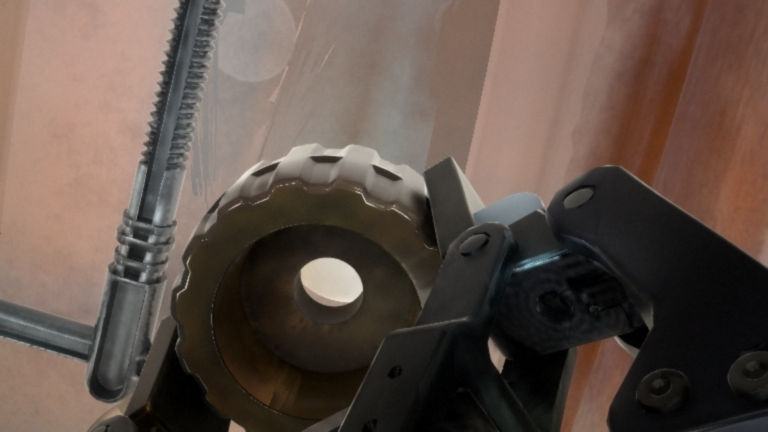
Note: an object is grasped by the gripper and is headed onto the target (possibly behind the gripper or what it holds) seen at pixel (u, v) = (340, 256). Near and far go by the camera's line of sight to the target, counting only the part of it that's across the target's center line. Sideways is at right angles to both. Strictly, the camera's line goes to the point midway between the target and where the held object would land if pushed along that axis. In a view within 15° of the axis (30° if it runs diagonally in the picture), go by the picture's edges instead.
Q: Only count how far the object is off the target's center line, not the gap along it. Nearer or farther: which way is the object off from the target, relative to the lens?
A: Farther

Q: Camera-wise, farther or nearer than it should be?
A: Farther

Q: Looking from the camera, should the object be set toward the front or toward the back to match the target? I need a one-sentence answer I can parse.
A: It should be set toward the front.

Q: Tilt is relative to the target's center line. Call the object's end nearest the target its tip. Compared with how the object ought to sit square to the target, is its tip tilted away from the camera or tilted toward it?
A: Away from the camera

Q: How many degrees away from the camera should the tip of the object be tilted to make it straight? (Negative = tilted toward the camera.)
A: -5.1°
